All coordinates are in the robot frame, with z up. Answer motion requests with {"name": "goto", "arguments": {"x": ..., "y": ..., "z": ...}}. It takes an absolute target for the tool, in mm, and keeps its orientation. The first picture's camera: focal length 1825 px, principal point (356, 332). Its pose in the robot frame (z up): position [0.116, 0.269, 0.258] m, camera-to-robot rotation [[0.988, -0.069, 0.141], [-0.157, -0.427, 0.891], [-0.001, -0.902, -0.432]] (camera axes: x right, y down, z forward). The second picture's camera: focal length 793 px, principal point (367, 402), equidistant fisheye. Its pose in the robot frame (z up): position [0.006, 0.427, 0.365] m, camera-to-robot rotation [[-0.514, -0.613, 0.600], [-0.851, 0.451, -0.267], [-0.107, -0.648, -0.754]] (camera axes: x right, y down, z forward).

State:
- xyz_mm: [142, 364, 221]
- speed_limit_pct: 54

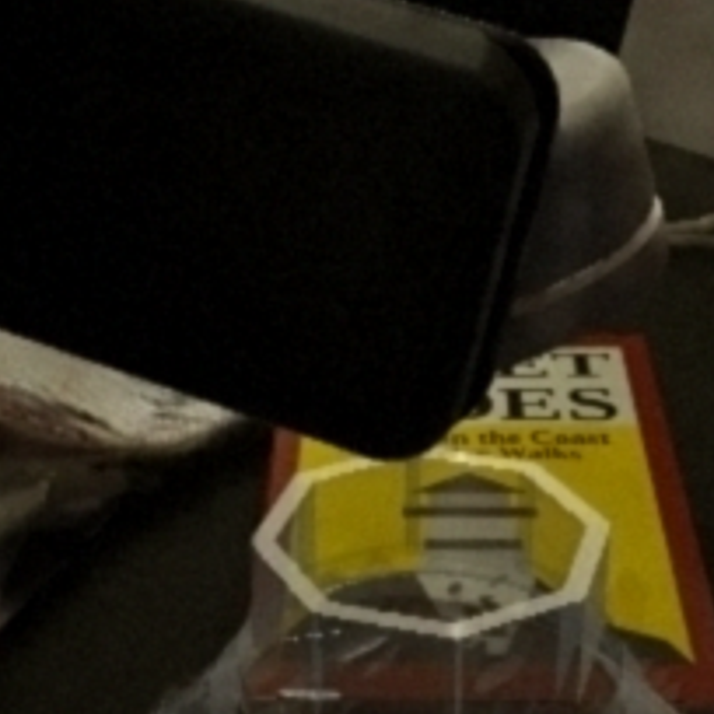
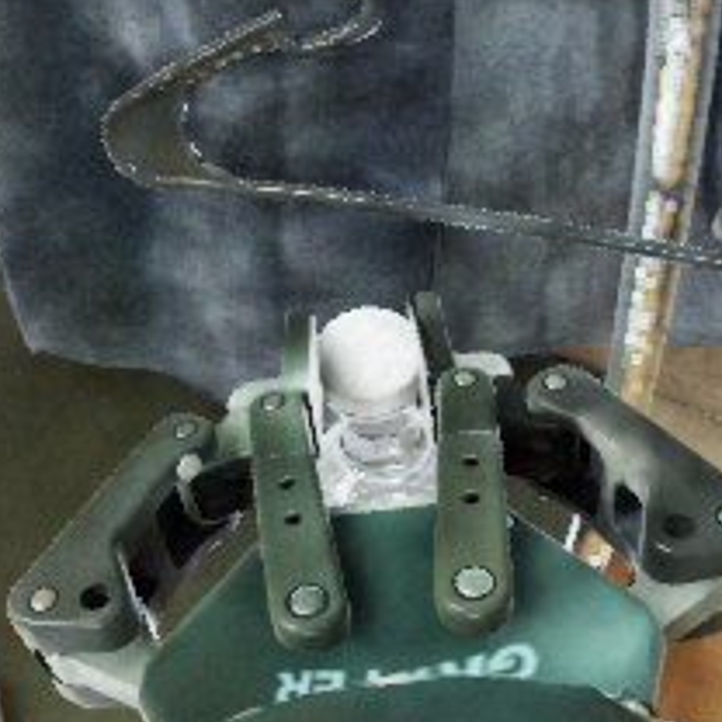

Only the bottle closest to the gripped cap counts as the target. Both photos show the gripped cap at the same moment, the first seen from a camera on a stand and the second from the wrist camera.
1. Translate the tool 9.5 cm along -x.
{"name": "goto", "arguments": {"x": 47, "y": 364, "z": 221}}
